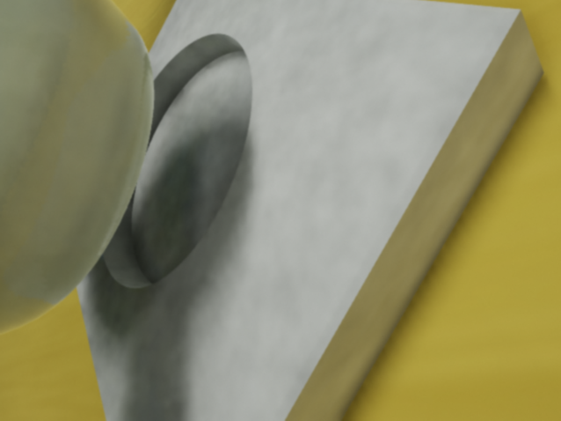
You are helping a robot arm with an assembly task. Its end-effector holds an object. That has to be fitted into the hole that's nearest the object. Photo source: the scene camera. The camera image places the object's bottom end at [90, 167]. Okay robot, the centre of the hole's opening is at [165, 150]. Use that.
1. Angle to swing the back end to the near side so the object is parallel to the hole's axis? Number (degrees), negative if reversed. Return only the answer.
-1
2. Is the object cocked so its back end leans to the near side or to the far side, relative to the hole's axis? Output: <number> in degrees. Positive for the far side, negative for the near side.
-1
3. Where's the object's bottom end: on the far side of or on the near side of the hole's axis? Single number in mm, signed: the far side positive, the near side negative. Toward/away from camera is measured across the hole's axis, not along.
-7.0
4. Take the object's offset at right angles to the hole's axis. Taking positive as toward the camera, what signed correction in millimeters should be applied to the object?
-7.0 mm
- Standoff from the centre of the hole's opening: 19.5 mm
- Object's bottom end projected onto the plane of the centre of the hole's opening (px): [162, 186]
